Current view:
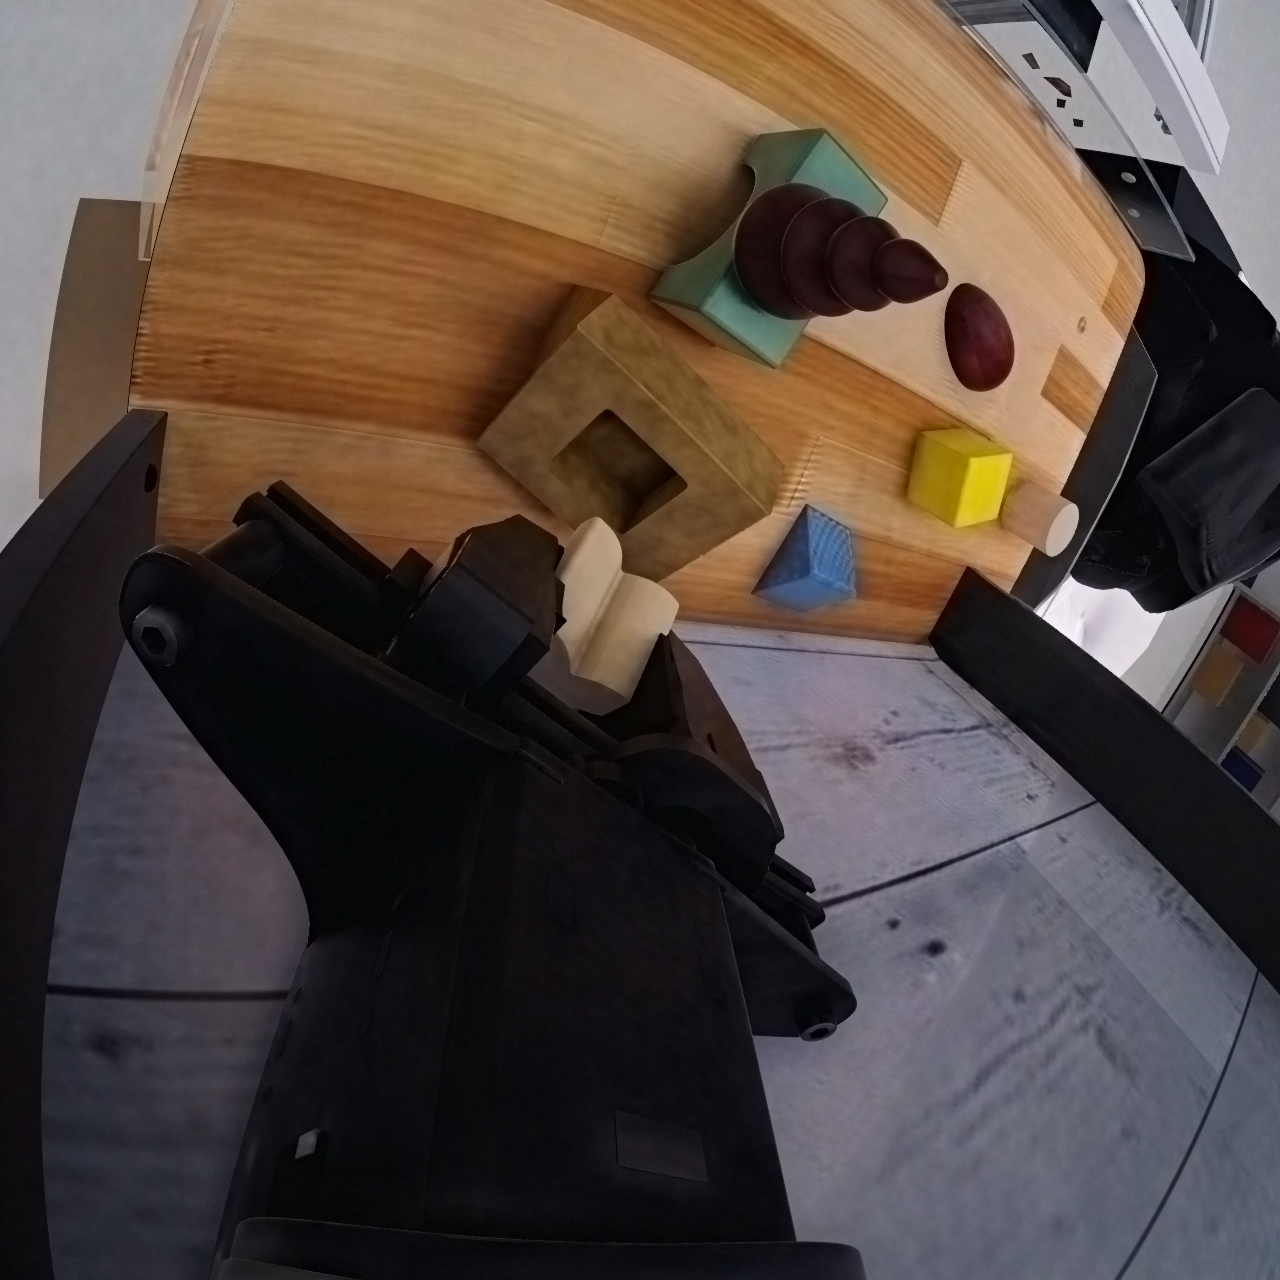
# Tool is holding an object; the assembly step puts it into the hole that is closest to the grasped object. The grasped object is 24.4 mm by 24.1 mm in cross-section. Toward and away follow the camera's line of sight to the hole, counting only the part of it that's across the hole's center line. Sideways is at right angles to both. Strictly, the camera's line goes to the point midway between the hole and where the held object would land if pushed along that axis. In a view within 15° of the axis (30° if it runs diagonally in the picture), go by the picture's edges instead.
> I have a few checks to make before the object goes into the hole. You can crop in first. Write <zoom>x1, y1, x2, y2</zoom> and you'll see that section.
<zoom>420, 220, 880, 680</zoom>
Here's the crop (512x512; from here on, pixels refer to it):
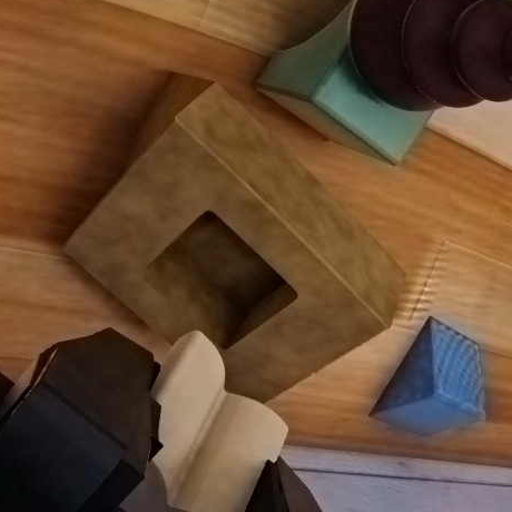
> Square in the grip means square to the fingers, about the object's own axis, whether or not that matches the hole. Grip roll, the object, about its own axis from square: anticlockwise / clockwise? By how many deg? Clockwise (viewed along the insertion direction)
clockwise, 8 degrees
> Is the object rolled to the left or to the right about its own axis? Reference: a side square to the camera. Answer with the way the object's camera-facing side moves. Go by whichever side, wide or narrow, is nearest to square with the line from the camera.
right
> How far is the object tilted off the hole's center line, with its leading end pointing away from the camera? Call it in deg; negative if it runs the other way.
-1
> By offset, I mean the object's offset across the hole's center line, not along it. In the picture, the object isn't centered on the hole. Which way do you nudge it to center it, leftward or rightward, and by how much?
Leftward, 8 mm
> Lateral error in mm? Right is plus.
8 mm
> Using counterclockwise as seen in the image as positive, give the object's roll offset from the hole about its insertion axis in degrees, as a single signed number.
-7
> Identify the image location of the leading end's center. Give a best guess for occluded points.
(197, 402)
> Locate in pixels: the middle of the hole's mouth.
(216, 284)
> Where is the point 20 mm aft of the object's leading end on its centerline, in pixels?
(152, 488)
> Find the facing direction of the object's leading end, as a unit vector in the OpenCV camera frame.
[0.31, -0.72, 0.62]
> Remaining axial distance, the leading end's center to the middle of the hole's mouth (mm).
31 mm
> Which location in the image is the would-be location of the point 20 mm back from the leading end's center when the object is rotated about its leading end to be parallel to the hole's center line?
(151, 487)
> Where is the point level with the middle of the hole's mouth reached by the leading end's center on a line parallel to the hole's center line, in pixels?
(253, 302)
